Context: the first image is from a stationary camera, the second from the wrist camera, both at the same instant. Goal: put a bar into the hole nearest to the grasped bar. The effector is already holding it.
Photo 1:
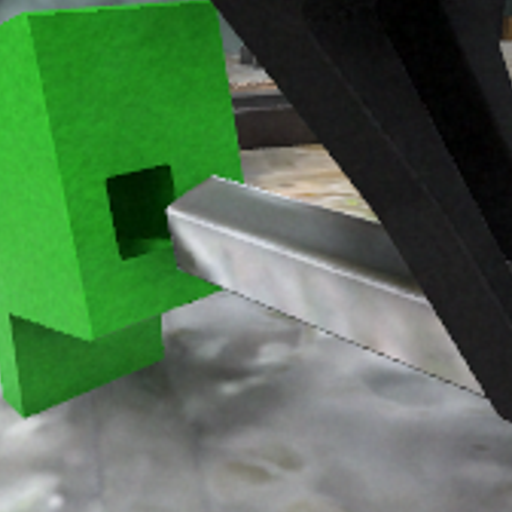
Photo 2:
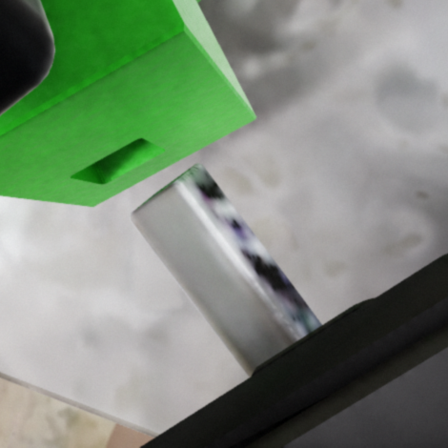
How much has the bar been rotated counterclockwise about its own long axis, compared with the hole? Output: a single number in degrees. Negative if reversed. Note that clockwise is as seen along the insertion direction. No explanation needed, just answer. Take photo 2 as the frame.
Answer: +15
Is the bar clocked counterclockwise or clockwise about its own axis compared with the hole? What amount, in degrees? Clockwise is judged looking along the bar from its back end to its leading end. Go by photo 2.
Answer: 15° counterclockwise
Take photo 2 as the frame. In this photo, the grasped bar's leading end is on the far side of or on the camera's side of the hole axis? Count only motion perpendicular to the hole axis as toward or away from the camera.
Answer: far side
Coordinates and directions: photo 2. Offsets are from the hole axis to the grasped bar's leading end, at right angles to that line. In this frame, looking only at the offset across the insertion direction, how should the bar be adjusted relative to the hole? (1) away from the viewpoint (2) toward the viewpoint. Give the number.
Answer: 2
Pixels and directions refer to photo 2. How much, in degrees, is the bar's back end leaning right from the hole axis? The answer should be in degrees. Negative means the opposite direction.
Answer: +12
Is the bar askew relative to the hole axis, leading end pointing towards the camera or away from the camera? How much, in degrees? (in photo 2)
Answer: 14° towards
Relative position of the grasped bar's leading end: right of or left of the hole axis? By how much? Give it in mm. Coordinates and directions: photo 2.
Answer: 6.1 mm right
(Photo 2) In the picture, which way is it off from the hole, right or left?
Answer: right
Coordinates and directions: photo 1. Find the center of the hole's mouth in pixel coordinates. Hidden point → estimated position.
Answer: x=145, y=211
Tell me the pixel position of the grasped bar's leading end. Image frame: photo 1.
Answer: x=192, y=221
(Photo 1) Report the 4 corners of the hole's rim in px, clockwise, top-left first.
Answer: x=103, y=178, x=170, y=162, x=183, y=241, x=120, y=262
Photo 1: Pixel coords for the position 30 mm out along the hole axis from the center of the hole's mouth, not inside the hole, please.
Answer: x=242, y=213
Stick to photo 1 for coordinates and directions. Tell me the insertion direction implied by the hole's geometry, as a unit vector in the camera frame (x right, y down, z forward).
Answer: [-0.58, -0.05, 0.81]
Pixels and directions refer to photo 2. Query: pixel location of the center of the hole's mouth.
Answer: x=120, y=163
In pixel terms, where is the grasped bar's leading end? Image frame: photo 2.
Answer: x=164, y=187
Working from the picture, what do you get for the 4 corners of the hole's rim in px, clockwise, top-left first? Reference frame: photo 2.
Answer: x=68, y=177, x=140, y=137, x=167, y=150, x=103, y=185
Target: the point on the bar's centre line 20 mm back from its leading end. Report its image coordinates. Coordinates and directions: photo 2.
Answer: x=220, y=261
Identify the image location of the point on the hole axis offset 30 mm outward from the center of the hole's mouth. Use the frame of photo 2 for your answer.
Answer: x=181, y=294
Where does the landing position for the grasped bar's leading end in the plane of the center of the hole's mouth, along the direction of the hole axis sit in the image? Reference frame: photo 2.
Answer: x=148, y=153
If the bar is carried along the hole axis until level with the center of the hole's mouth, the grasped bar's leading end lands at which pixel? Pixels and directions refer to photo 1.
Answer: x=169, y=220
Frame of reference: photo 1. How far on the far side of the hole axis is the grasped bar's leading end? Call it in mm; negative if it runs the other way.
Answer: +6.1
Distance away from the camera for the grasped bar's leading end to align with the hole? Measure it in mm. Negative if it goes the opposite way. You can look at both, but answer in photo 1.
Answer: -6.1
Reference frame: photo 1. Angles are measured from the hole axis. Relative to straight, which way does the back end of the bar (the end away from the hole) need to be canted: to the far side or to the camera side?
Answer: Camera side
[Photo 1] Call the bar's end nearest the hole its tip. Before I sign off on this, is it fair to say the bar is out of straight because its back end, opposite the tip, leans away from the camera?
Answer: Yes
